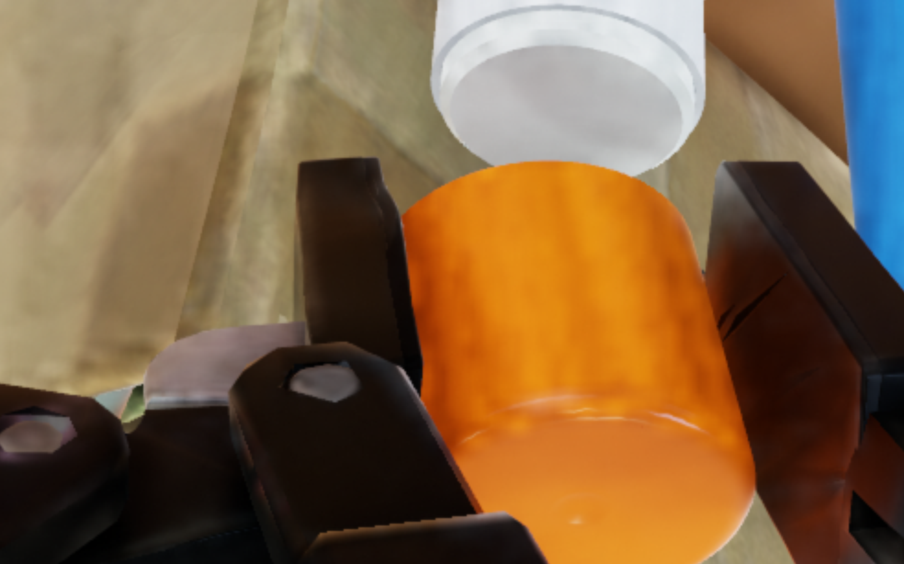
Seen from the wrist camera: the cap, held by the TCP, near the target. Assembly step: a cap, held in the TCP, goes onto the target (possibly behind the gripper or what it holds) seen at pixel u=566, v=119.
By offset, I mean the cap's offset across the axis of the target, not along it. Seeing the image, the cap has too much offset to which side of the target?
The left

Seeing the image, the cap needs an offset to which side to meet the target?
The right

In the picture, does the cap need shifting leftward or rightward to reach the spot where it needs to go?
It needs shifting rightward.

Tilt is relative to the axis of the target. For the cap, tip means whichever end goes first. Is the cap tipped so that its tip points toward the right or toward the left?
Its tip points toward the left.

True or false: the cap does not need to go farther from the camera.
True

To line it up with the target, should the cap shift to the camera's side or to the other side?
the camera's side

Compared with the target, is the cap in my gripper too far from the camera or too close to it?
It's too far from the camera.

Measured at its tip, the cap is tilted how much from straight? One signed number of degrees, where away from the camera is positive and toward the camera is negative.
+8°

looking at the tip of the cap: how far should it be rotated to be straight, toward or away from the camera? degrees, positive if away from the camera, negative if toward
-8°
